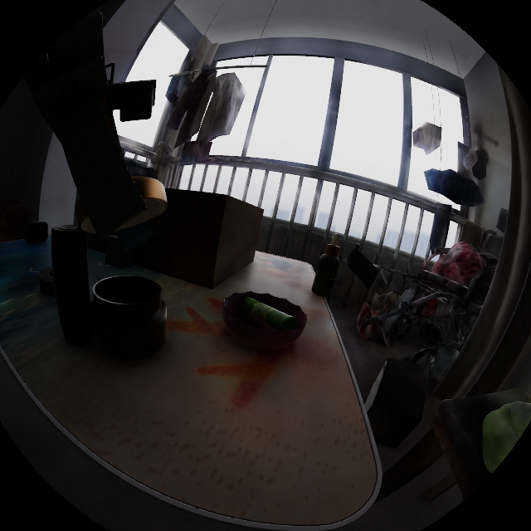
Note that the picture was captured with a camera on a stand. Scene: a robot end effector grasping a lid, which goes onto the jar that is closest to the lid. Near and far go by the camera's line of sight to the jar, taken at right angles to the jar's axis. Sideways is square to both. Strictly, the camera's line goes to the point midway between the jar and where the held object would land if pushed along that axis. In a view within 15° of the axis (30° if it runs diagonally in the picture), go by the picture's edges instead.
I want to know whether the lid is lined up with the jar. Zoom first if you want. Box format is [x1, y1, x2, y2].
[30, 150, 220, 340]
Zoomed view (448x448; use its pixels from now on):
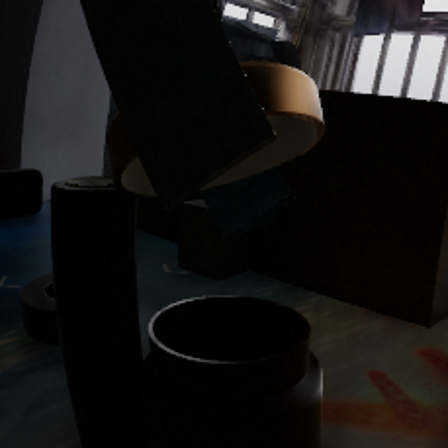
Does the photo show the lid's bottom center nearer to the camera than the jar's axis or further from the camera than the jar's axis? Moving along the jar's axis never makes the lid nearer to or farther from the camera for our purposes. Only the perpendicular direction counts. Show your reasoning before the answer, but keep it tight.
Bottom at [219, 159], jar at [229, 324]
Gap along the axis ≈ 43.8 mm
Pushed straight on, it lands at [213, 331]
Its miss has a component of 6.8 px nearer to the camera
Scale that way ≈ 1.49 px/mm
Offset = 6.8 / 1.49 = 4.6 mm
Answer: Nearer
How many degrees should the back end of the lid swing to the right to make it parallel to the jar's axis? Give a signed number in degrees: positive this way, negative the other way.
+17
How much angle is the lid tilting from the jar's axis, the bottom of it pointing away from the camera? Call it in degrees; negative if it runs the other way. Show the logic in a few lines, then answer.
If it were straight, the lid would be seen about 85° from end-on
It's seen about 106° from end-on
Its back end leans 106 - 85 = 21° further from the camera, so its bottom points nearer to the camera
Answer: -21
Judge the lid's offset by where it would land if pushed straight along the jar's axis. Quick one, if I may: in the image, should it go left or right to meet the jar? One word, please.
right
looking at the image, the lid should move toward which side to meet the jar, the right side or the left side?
the right side
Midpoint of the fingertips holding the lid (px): [243, 198]
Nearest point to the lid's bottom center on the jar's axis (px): [237, 159]
